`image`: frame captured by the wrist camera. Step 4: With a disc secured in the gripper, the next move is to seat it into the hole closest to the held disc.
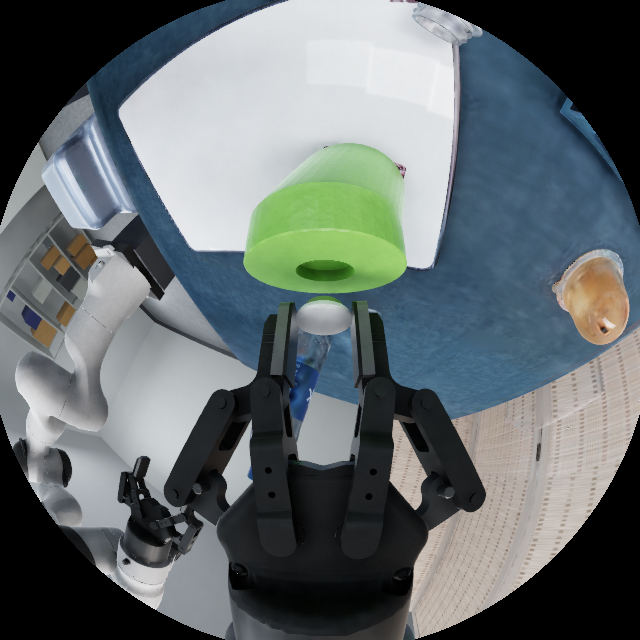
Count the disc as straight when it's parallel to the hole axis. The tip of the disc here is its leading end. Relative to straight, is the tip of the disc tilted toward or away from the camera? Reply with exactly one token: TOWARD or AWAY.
AWAY

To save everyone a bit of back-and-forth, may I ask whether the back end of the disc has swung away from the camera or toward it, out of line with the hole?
Toward

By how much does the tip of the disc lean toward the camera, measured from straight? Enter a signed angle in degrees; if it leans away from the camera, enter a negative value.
-22°
